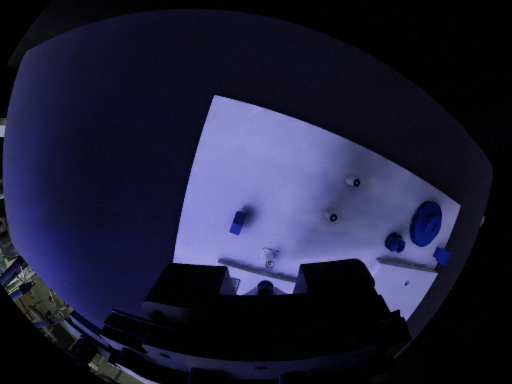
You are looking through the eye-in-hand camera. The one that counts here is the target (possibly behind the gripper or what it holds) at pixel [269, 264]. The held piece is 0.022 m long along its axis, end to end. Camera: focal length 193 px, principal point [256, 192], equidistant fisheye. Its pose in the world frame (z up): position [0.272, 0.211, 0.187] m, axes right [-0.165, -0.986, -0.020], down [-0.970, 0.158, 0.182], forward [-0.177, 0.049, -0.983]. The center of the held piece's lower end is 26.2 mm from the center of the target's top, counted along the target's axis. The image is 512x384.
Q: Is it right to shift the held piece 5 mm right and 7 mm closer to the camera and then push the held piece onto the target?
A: No. Swing the held piece's tail end 9° farther from the camera, pivoting on its leading end. Then make that move, and slide it straight on.
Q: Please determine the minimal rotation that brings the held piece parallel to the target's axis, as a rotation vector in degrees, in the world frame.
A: [-1, -9, 0]
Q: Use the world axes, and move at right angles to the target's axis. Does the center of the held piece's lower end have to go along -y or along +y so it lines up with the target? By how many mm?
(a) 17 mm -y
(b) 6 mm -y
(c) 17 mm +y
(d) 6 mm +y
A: b
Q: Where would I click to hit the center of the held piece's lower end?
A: [265, 287]
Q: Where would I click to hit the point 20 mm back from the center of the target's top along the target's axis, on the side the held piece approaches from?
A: [270, 276]
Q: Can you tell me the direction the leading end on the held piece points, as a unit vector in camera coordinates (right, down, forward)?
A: [0.03, -0.02, 1.00]
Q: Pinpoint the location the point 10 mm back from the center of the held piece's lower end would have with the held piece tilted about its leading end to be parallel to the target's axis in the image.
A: [265, 294]
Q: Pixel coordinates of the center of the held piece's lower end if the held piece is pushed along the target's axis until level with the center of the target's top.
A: [264, 271]
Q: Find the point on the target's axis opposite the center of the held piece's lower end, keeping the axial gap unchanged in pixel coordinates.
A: [270, 280]
